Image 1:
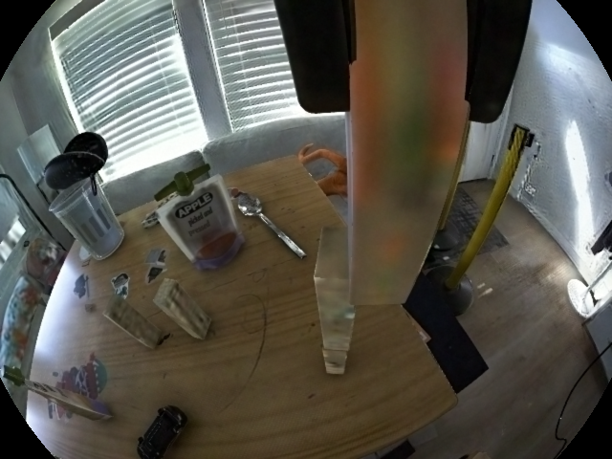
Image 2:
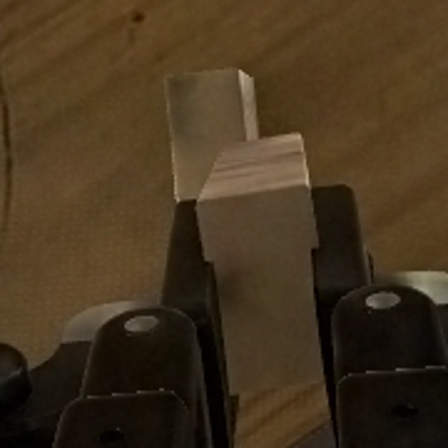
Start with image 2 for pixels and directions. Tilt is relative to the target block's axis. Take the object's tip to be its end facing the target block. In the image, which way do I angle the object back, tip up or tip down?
Tip down
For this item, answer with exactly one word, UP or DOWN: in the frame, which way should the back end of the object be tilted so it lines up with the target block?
UP
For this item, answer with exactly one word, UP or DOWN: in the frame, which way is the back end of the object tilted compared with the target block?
DOWN
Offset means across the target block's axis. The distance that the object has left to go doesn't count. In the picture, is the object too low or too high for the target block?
It's too low in the picture.
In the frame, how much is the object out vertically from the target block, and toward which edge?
12 mm, toward the bottom edge
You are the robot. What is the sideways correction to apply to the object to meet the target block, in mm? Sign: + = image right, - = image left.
-13 mm
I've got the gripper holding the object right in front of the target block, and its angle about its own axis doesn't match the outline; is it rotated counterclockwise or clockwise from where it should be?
It's rotated 3° counterclockwise from where it should be.
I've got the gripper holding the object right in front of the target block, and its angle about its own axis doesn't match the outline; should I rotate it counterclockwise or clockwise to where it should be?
Rotate it 3° clockwise.
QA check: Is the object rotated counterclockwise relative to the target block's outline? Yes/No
Yes
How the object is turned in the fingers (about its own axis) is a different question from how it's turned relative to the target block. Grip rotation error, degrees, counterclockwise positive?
+3°
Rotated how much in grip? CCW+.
+3°
